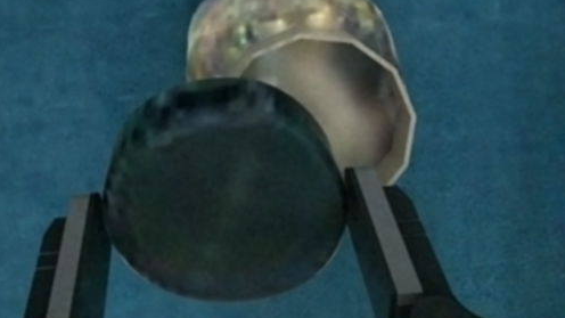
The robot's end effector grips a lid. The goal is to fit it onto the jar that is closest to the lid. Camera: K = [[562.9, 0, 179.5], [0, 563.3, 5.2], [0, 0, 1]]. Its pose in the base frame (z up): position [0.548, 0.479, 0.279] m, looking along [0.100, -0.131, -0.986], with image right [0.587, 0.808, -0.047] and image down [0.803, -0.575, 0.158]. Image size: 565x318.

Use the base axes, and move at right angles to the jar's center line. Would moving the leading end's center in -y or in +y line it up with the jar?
+y

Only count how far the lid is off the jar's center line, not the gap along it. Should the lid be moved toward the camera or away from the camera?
toward the camera

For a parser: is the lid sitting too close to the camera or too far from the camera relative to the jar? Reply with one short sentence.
It is too far from the camera.

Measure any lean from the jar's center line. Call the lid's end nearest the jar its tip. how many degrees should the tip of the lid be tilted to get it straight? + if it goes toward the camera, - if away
-16°

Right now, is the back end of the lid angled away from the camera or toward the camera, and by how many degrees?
Away from the camera, 16 degrees

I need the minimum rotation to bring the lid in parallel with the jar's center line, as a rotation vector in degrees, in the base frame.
[-8, -14, 0]

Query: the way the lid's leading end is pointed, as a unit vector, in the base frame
[-0.24, 0.13, -0.96]

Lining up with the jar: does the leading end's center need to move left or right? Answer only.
Right

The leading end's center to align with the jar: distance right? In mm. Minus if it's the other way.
29.2

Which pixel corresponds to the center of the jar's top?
x=313, y=131

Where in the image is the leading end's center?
x=223, y=179

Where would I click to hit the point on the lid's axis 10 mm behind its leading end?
x=225, y=205

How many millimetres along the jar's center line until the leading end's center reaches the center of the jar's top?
15.5 mm

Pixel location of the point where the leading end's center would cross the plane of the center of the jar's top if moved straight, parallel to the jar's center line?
x=222, y=156

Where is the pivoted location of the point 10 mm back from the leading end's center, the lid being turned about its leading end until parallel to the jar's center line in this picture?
x=224, y=196
